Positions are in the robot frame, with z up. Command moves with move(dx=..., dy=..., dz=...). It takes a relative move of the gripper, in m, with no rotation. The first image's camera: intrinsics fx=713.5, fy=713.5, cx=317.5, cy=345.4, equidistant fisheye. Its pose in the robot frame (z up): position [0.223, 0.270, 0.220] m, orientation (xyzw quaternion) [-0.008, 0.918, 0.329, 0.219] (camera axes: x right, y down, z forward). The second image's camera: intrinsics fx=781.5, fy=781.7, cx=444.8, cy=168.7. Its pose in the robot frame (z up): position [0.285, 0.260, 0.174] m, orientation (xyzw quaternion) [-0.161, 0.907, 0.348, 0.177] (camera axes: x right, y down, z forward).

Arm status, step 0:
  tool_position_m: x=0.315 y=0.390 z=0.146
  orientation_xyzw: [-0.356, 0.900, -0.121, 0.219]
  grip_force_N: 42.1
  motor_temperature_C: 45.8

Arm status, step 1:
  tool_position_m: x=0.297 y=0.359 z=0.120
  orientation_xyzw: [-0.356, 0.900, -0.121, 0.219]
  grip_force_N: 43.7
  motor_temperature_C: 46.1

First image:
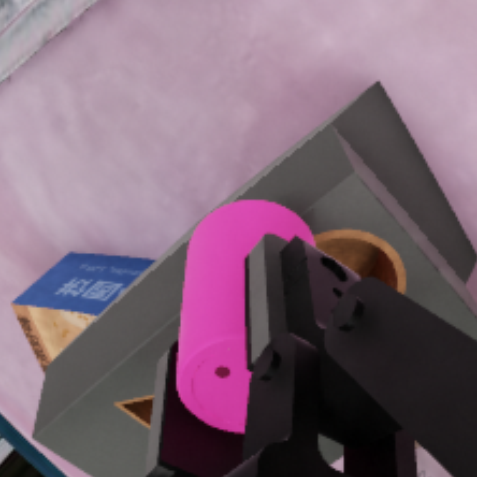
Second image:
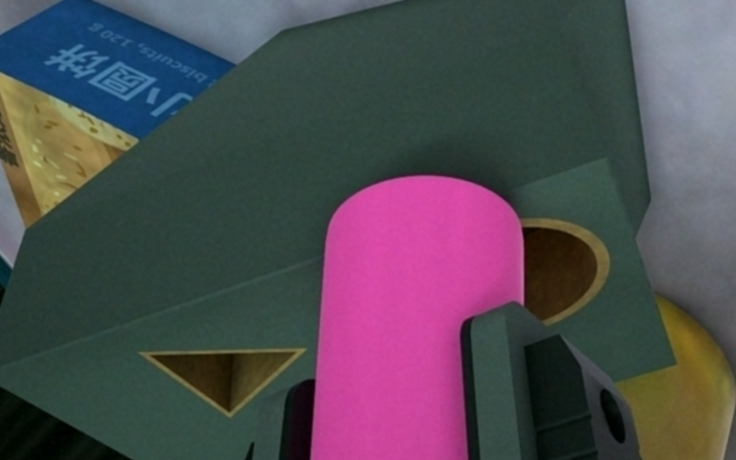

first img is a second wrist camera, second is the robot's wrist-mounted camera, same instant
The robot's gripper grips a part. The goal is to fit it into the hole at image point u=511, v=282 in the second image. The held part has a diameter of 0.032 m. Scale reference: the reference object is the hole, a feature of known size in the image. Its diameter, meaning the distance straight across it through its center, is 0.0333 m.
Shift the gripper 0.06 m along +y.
move(dx=0.000, dy=0.060, dz=0.000)

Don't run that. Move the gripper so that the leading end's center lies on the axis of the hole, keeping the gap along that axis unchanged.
move(dx=-0.017, dy=0.019, dz=-0.011)
